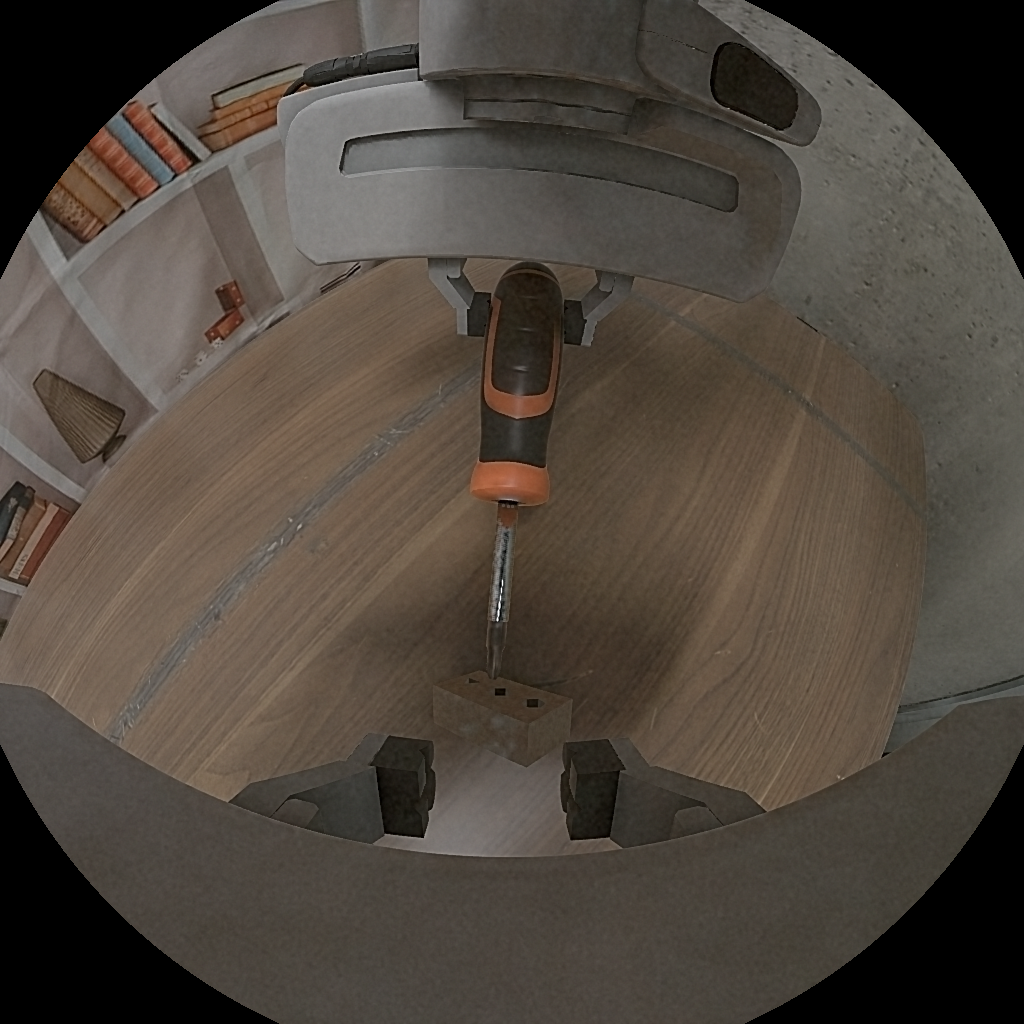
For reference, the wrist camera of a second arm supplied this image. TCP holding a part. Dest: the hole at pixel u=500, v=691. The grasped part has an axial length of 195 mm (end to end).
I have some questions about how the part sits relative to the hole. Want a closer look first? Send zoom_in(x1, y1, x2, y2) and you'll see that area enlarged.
zoom_in(400, 600, 560, 760)
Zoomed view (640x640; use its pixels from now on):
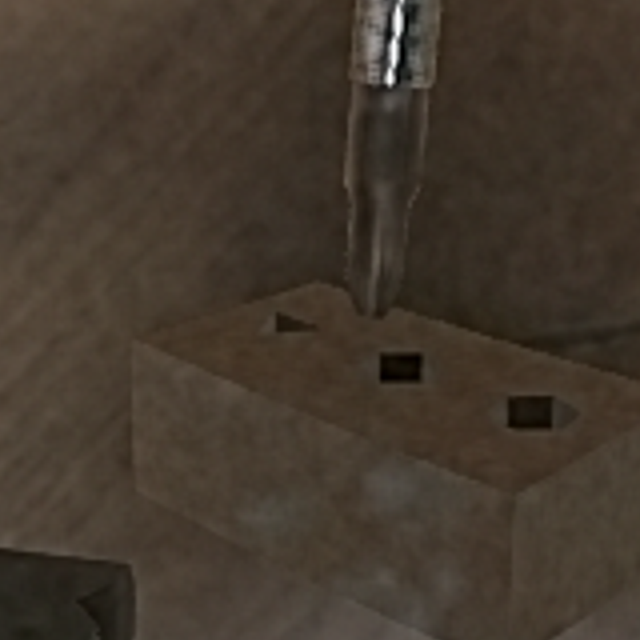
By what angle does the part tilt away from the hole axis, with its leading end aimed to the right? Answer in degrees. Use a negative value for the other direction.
-3.7
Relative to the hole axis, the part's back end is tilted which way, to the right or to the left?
Right
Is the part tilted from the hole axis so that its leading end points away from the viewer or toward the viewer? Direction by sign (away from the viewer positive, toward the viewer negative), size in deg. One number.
-5.4
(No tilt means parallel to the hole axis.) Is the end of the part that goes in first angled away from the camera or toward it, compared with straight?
toward
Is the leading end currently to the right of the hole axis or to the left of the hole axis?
Left
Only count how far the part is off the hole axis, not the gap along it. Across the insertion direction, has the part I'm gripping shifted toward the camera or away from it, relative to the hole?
It has shifted toward the camera.
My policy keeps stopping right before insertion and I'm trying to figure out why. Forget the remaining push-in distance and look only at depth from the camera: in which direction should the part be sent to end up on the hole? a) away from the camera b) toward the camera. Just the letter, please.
a
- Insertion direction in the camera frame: [-0.02, 1.00, -0.06]
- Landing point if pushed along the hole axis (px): (369, 389)
